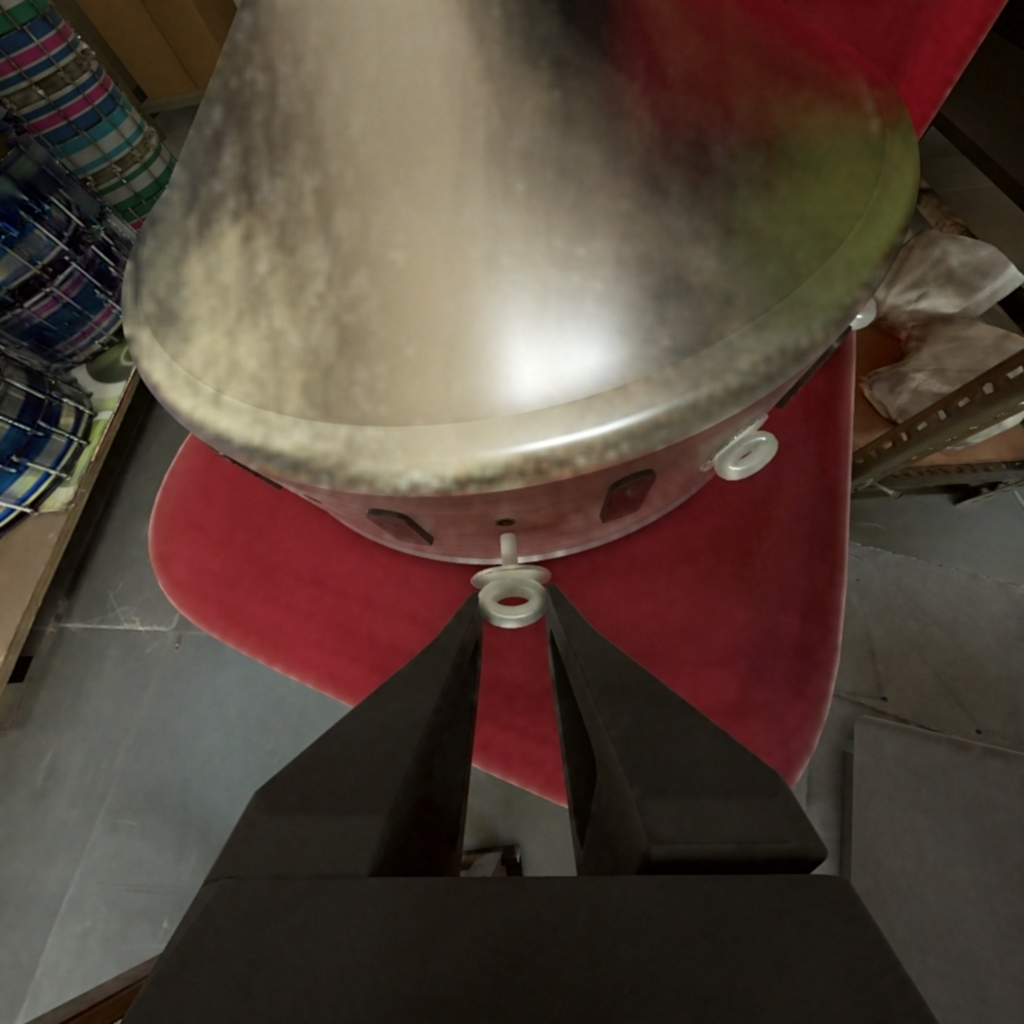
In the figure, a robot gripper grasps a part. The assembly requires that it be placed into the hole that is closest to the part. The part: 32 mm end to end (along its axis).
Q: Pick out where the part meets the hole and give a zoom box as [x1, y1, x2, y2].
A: [440, 510, 590, 660]
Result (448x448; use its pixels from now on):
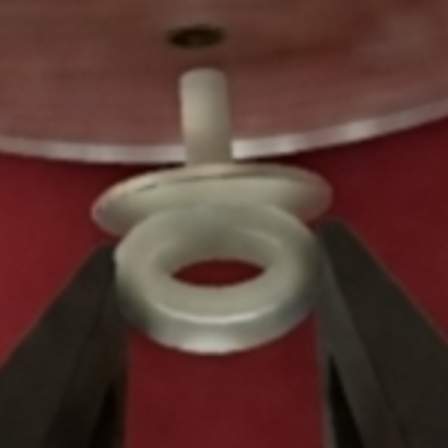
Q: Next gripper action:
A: Tilt the part's back end 5 deg away from the camera, pivoting on its leading end. Shift the part 0.05 cm left. Then slide it straight in.
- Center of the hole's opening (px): (196, 39)
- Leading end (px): (203, 78)
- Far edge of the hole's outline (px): (196, 47)
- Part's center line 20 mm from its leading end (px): (216, 242)
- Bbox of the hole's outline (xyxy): [170, 30, 221, 47]
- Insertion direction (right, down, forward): [-0.07, -0.93, 0.37]
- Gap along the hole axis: 0.50 cm
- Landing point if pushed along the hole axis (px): (200, 39)
